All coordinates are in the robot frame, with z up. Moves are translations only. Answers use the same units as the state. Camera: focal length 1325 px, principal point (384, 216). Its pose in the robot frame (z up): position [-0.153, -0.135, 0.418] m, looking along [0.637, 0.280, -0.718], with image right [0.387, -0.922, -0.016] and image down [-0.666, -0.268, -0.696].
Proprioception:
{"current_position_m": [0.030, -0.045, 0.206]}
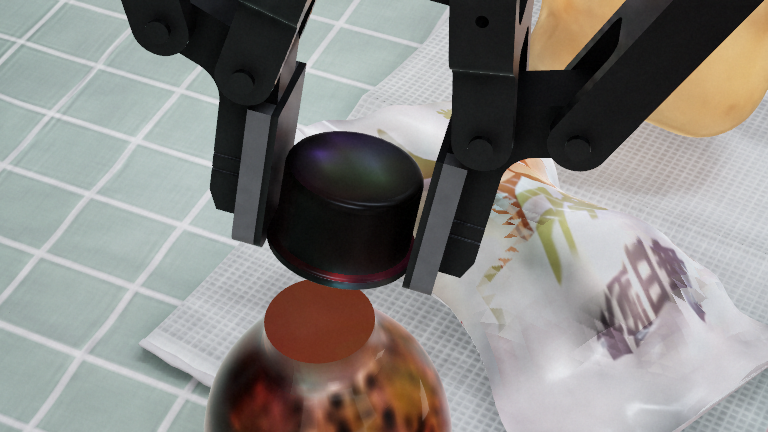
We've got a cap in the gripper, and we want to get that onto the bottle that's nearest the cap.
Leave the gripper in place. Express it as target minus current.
[0.000, 0.000, 0.000]
